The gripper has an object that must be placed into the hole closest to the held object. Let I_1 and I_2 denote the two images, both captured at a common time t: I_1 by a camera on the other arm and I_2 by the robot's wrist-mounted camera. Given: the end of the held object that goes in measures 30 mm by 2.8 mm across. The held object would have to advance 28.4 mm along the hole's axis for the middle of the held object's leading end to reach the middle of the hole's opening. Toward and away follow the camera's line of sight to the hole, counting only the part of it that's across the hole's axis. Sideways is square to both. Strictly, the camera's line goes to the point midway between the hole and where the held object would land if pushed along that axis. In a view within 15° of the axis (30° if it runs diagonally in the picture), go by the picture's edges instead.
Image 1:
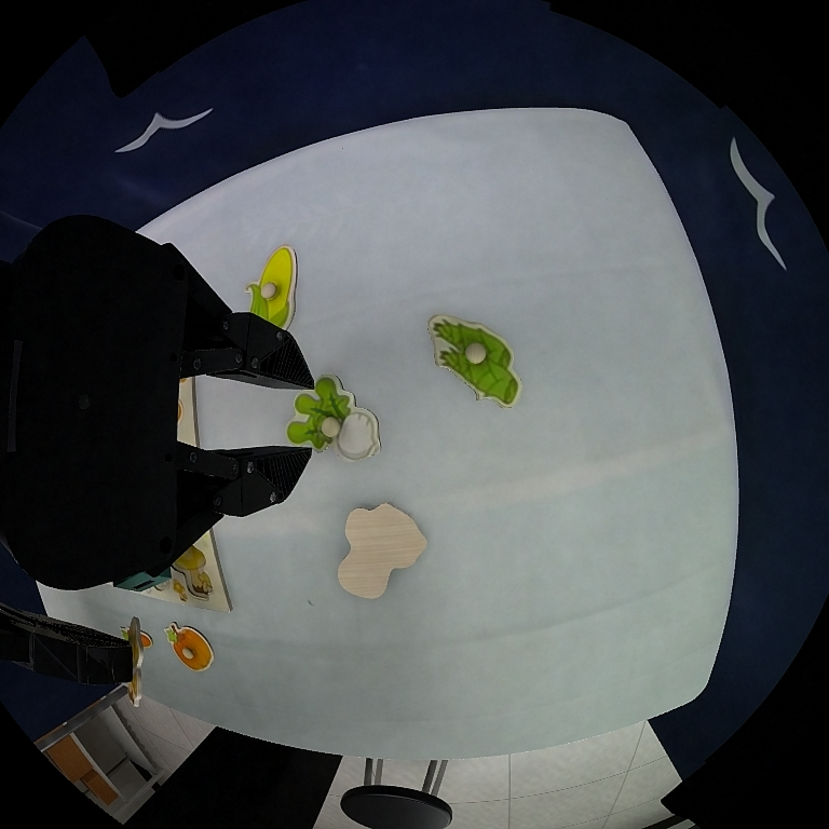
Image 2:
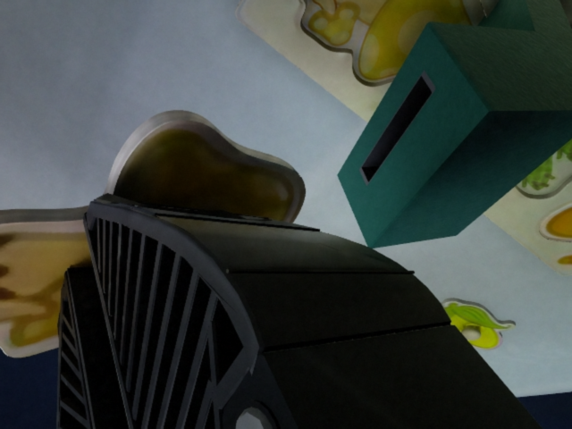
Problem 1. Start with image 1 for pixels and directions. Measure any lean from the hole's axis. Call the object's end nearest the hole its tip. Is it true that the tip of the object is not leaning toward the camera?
Yes

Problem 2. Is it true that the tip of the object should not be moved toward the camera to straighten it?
No

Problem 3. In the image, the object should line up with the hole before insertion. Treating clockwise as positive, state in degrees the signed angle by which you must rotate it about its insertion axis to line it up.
+12.4°

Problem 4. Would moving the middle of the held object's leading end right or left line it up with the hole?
right

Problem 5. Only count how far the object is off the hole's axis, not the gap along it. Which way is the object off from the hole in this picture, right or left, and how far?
Left, 10.1 mm

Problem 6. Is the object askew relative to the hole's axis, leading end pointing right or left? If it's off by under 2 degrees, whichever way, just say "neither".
right

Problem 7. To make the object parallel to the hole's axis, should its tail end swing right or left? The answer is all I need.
right

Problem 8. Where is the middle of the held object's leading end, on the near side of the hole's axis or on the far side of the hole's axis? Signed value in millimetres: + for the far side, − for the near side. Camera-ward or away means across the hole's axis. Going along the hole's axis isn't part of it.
-8.6

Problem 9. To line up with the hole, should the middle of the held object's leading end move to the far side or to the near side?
far side
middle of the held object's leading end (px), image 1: [134, 617]
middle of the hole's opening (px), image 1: [143, 584]
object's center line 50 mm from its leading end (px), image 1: [135, 682]
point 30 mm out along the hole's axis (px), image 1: [147, 621]
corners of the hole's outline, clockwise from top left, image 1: [131, 588], [149, 579], [155, 581], [137, 589]
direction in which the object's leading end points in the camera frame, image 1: [-0.37, -0.58, 0.73]
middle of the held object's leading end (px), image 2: [302, 191]
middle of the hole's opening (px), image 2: [391, 134]
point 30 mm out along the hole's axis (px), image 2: [282, 138]
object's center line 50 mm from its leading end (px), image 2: [60, 285]
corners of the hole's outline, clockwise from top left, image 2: [421, 75], [432, 92], [368, 182], [361, 167]
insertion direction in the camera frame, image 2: [0.92, -0.10, 0.37]
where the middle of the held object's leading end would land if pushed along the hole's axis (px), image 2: [407, 182]
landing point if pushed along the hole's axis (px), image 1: [131, 581]
